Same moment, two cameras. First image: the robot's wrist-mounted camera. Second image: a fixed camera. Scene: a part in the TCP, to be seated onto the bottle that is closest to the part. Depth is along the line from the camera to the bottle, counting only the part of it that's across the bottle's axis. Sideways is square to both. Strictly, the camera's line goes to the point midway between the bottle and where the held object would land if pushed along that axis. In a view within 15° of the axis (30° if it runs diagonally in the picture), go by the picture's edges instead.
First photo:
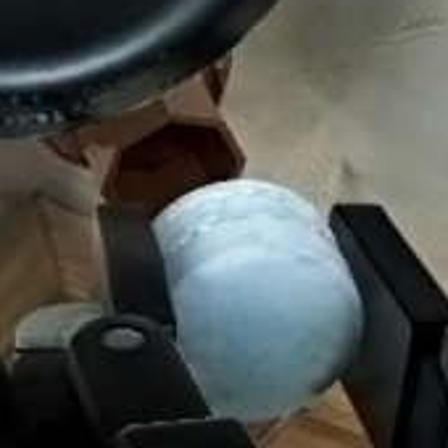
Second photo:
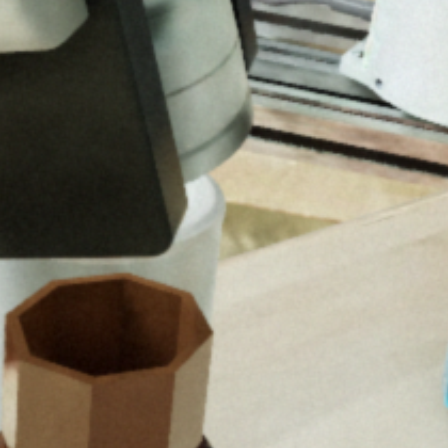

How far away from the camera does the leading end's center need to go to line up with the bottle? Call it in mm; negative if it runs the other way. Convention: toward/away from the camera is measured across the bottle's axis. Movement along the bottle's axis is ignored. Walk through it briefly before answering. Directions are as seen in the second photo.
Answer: The second photo: leading end at (124, 132), bottle at (110, 324)
The first photo: leading end at (233, 269), bottle at (173, 176)
Let g be the gap along the axis, d the offset away from the second photo's camera, and s the offset to the right in the second photo
s ≈ 0.0 mm
In the second photo it looks 21.6 mm out along the axis: 0.84 g + 0.55 d = 21.6
In the first photo it looks 1.9 mm across the axis (right is positive): 0.98 d - 0.18 s = 1.9
Solving: g = 24.4 mm, d = 1.9 mm
=> -1.9

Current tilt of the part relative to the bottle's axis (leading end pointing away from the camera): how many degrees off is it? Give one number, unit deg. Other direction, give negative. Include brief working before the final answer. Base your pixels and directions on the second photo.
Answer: If it were straight, the part would be seen about 66° from end-on
It's seen about 61° from end-on
Its back end leans 66 - 61 = 5° towards the camera, so its leading end points away from the camera
=> +5

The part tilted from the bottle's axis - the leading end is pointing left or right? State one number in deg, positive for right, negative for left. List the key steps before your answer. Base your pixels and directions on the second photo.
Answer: Leading end at (124, 132)
10 mm back along its center line: (109, 55)
If it were straight, that would be at (130, 51)
The difference has a component of 20.7 px left
At about 9.36 px/mm, that's 20.7 / 9.36 = 2.2 mm
Its back end leans asin(2.2 / 10) = 13° that way, so its leading end points right
=> +13
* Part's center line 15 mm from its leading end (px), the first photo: (253, 323)
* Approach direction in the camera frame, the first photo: [-0.20, -0.63, 0.75]
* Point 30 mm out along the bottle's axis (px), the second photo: (127, 95)
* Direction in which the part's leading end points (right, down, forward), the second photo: [0.03, 0.87, 0.50]
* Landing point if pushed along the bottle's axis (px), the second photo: (111, 315)
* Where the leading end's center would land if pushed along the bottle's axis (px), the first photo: (184, 172)

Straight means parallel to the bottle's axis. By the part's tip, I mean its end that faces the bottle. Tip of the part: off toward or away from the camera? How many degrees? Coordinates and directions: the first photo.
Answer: Away, 14°
